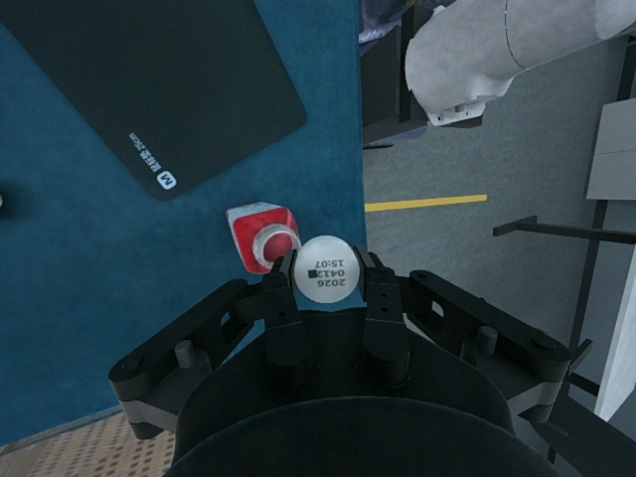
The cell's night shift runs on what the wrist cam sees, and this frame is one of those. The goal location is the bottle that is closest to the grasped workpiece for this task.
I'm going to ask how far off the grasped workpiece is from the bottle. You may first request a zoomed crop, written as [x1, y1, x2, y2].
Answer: [230, 200, 380, 350]
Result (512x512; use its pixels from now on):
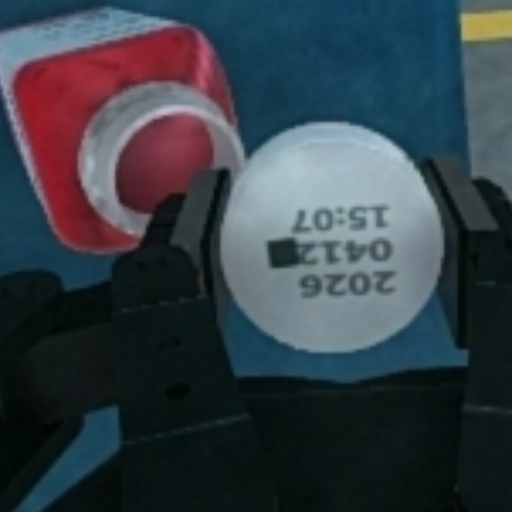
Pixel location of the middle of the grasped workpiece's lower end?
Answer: (328, 222)
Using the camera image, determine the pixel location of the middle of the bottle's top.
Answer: (179, 175)
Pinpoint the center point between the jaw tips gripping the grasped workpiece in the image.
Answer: (328, 217)
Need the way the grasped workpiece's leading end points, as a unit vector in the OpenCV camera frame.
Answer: [0.00, -0.17, 0.99]
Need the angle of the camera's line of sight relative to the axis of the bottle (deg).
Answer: 21
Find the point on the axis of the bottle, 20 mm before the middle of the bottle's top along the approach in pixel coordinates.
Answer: (205, 198)
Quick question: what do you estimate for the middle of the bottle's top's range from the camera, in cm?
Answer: 18.5 cm
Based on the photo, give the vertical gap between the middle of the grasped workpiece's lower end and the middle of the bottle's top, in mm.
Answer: 42.0
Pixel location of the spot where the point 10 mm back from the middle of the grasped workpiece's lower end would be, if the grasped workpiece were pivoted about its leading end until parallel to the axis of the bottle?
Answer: (353, 238)
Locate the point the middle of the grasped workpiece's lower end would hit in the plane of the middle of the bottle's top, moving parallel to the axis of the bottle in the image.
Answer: (251, 173)
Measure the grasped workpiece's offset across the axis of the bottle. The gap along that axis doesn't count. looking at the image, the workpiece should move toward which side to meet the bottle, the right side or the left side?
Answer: the left side
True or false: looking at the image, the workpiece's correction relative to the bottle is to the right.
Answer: False
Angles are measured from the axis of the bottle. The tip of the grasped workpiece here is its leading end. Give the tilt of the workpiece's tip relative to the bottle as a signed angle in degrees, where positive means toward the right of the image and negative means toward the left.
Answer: +25°
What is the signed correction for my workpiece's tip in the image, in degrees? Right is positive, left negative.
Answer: -25°
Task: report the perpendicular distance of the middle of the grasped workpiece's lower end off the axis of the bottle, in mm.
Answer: 18.2
